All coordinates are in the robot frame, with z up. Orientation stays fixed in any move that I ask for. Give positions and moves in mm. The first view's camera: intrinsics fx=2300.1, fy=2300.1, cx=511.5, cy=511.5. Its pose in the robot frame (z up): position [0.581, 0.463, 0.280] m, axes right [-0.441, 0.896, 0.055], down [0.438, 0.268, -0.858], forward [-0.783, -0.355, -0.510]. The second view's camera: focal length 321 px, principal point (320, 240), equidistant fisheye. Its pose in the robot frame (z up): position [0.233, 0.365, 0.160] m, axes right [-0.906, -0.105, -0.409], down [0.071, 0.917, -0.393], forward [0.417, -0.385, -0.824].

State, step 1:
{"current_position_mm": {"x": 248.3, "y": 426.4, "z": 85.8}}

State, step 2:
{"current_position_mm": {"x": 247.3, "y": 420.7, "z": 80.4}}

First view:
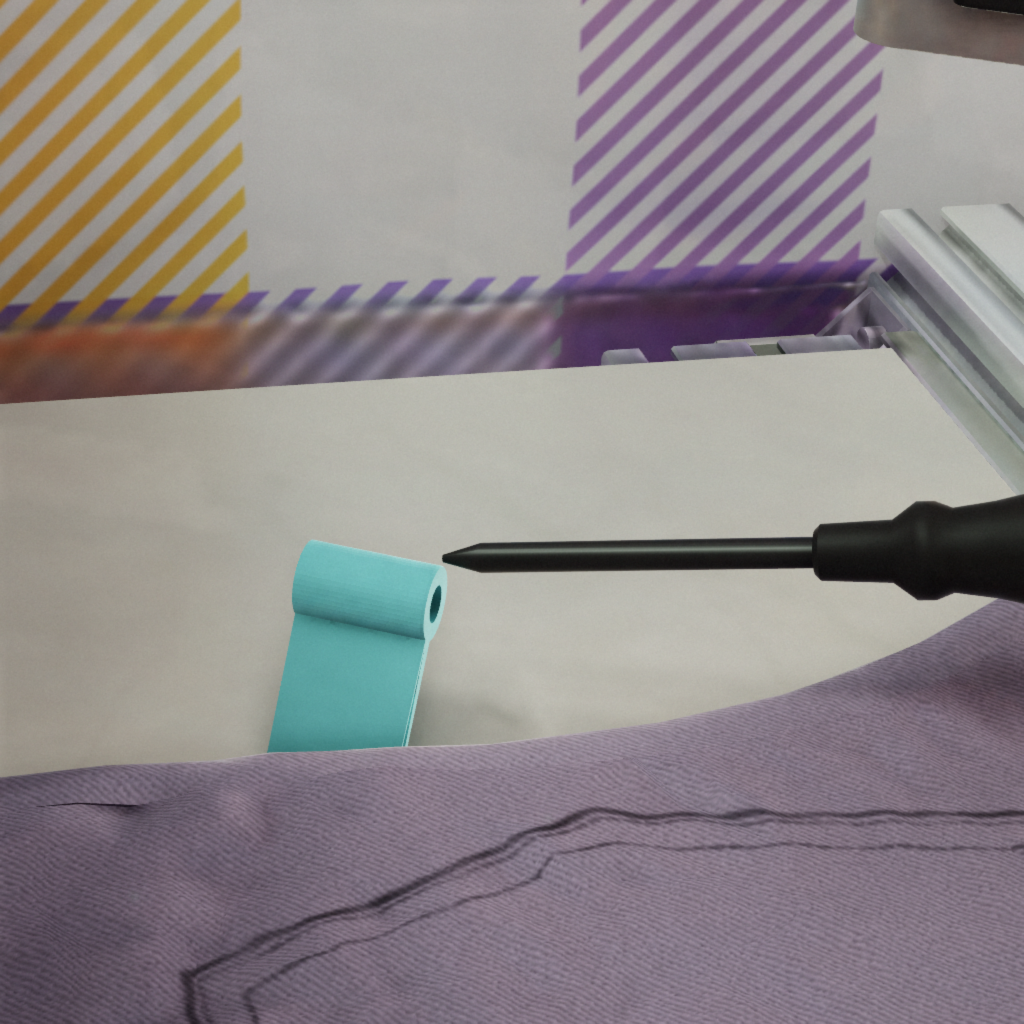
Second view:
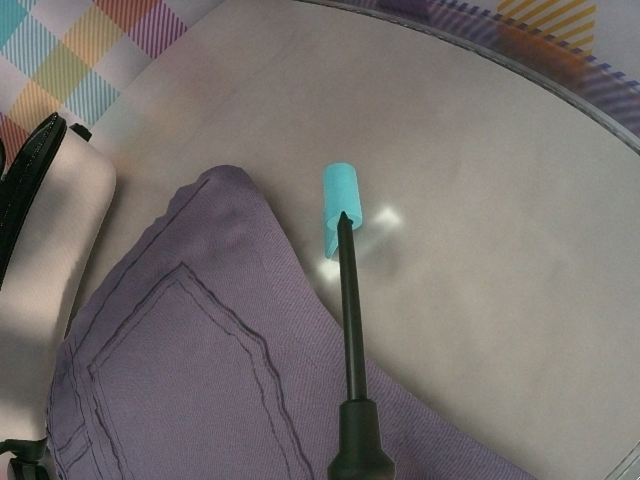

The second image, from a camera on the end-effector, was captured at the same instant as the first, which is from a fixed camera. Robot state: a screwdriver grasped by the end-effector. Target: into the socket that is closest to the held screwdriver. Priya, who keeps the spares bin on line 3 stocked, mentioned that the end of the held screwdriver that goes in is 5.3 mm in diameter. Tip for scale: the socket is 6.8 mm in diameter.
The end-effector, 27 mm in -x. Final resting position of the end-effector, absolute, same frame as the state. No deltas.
{"x": 220.3, "y": 420.7, "z": 80.4}
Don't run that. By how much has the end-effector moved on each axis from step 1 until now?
{"x": -1.0, "y": -5.7, "z": -5.4}
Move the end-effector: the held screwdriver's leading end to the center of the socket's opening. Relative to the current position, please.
{"x": 2.5, "y": 0.1, "z": -8.2}
